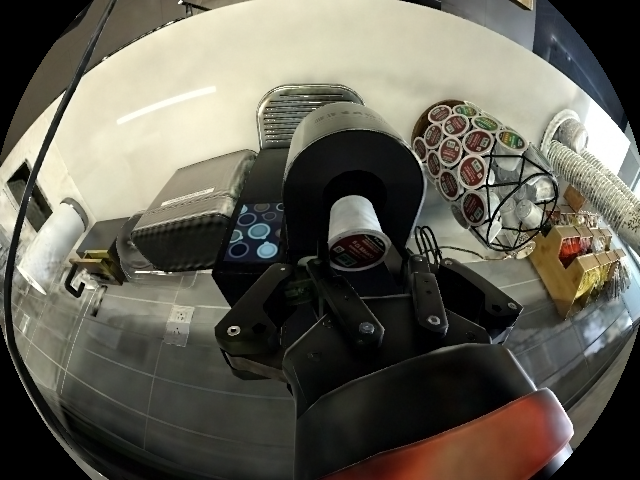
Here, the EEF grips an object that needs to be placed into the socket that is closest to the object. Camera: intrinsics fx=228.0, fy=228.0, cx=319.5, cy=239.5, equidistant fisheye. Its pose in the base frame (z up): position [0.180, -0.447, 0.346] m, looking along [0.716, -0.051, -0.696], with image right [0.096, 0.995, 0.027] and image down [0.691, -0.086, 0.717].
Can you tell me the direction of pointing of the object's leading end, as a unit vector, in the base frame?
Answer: [-0.07, 0.03, -1.00]
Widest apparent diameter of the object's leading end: 41 px
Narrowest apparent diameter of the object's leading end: 30 px

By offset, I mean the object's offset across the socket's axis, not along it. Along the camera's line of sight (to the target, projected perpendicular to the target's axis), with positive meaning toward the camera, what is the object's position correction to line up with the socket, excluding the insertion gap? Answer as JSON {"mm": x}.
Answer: {"mm": 8.9}

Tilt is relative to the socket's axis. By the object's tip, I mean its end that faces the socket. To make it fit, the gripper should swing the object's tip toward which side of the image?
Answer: Left

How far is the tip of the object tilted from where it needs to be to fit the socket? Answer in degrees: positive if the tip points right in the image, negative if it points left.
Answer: +2°

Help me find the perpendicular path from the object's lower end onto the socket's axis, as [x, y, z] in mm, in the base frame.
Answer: [-9.6, 3.3, 0.0]

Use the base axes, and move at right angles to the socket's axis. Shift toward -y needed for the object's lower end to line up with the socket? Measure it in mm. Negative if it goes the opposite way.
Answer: -3.3

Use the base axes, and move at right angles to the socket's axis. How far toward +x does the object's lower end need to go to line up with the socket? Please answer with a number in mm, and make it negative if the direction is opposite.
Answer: -9.6
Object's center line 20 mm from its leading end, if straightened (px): [354, 226]
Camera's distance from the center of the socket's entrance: 19.2 cm
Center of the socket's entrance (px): [354, 199]
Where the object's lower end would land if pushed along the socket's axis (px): [351, 208]

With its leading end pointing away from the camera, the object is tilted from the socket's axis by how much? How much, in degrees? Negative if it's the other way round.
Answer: -4

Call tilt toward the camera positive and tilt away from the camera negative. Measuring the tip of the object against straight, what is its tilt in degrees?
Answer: +4°
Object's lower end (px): [351, 210]
